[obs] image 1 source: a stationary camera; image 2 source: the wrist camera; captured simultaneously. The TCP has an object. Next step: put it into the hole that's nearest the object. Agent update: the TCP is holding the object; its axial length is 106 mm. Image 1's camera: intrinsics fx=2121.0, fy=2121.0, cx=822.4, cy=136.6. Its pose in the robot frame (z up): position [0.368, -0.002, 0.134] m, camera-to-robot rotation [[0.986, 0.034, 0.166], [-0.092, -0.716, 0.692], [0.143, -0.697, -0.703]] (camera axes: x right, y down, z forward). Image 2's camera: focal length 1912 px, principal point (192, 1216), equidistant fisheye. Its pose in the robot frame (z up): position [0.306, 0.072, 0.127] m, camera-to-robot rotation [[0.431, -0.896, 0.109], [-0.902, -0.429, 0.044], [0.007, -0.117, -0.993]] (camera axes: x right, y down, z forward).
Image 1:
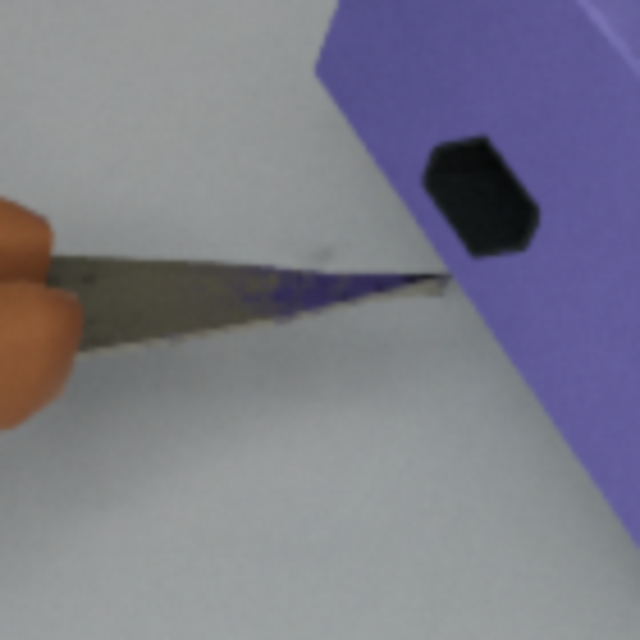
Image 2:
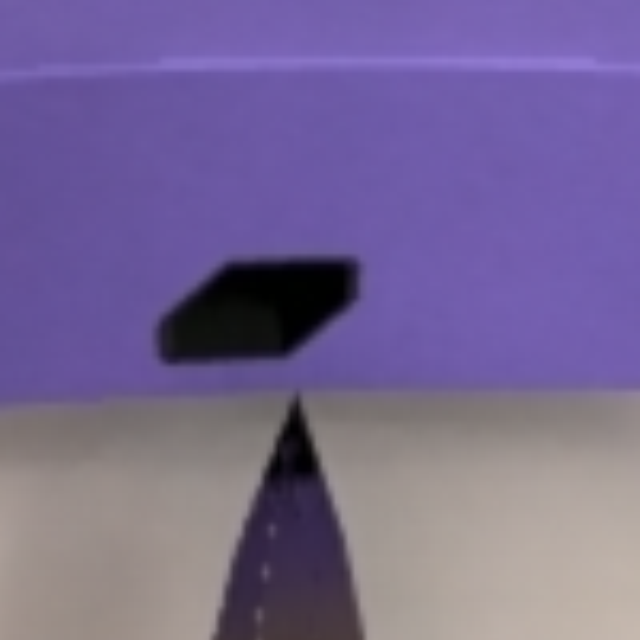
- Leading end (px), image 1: (447, 283)
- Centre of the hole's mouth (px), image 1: (479, 197)
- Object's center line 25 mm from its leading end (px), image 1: (81, 305)
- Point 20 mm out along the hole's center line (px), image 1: (207, 226)
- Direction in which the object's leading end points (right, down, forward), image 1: [0.78, -0.01, 0.62]
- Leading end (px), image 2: (293, 396)
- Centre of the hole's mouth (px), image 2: (257, 310)
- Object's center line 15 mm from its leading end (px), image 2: (290, 560)
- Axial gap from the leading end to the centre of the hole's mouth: 1.7 mm
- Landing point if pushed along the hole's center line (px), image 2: (291, 380)
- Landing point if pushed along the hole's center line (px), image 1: (467, 280)
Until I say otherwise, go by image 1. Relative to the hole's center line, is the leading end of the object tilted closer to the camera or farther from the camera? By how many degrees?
Closer, 4°
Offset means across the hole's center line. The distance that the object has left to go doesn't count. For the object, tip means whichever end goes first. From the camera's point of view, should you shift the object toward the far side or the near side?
The near side
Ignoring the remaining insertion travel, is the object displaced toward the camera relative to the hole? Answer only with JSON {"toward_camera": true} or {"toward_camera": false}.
{"toward_camera": false}
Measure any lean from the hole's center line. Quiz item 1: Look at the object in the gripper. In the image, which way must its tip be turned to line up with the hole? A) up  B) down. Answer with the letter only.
A
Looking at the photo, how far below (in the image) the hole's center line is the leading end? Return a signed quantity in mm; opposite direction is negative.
5.6
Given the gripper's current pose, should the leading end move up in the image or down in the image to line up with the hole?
Up
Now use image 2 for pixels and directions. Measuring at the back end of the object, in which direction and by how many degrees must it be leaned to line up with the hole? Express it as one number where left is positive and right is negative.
-6°
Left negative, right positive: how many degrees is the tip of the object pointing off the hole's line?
6°
